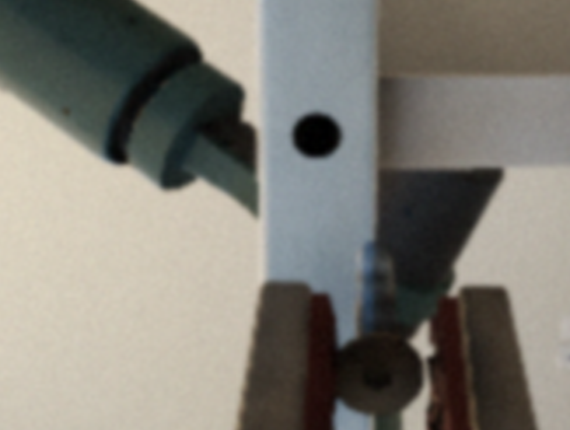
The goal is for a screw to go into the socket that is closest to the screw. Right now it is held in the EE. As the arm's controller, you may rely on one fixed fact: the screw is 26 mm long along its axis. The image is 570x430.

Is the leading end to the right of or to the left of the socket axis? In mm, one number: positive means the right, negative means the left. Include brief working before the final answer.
Leading end at [375, 254], socket at [316, 135]
Gap along the axis ≈ 8.1 mm
Pushed straight in, it lands at [374, 224]
Its miss has a component of 57.6 px to the right
Scale that way ≈ 7.7 px/mm
Offset = 57.6 / 7.7 = 7.5 mm
Answer: +7.5
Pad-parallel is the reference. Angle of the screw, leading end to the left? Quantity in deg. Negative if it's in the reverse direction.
0
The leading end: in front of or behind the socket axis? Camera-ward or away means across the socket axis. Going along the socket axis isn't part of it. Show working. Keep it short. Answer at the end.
Leading end at [375, 254], socket at [316, 135]
Gap along the axis ≈ 8.1 mm
Pushed straight in, it lands at [374, 224]
Its miss has a component of 88.9 px away from the viewer
Scale that way ≈ 7.01 px/mm
Offset = 88.9 / 7.01 = 12.7 mm
Answer: behind
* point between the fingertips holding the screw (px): [382, 354]
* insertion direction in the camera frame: [-0.03, -0.30, 0.95]
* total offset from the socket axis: 14.7 mm
